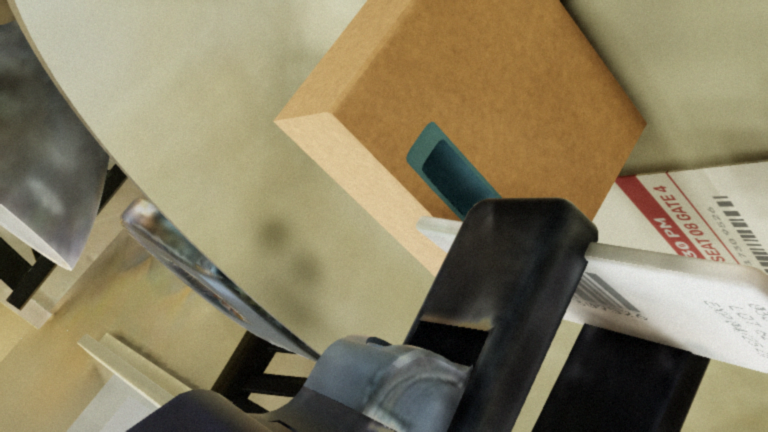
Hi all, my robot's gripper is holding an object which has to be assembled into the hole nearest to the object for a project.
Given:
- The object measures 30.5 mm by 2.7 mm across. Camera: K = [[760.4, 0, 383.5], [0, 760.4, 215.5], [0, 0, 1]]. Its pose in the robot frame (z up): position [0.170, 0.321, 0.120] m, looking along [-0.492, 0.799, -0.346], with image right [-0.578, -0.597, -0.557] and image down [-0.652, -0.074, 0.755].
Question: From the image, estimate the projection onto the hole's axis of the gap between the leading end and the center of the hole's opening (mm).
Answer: 5.7 mm
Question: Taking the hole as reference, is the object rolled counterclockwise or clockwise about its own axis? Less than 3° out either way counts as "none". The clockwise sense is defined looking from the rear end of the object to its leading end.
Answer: counterclockwise
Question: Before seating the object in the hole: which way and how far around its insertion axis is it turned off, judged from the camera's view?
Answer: counterclockwise 6°
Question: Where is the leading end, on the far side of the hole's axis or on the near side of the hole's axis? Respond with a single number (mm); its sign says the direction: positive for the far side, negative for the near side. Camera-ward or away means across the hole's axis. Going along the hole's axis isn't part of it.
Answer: -8.4
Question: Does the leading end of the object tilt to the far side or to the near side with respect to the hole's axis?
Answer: far side
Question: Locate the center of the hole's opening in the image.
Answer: [485, 211]
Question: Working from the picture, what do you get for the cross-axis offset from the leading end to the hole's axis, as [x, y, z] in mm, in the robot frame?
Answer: [-0.7, 0.0, -13.2]
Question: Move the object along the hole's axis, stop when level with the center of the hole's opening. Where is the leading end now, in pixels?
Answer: [448, 260]
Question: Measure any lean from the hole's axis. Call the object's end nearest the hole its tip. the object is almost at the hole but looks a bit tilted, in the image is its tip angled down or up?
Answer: its tip is angled up.
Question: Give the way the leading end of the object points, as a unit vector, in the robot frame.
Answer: [-0.06, 1.00, -0.07]
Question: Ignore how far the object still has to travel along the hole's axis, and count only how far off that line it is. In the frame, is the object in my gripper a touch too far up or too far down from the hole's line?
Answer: down
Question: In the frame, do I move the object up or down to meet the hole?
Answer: up
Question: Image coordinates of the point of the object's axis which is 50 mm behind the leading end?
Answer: [696, 314]
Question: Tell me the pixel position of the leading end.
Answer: [467, 262]
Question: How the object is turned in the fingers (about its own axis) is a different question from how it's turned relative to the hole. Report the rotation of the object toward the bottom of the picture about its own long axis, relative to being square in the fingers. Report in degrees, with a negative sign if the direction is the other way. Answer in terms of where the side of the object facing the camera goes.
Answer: 1
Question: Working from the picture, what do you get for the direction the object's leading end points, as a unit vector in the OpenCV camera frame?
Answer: [-0.52, -0.09, 0.85]
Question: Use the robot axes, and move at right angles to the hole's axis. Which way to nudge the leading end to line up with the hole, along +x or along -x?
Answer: -x
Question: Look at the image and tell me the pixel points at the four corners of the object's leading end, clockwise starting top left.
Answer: [417, 213], [518, 295], [512, 306], [410, 226]
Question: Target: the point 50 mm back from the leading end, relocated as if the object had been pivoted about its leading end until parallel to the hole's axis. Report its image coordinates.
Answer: [705, 292]
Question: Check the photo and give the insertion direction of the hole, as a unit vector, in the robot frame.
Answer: [-0.07, 1.00, 0.00]
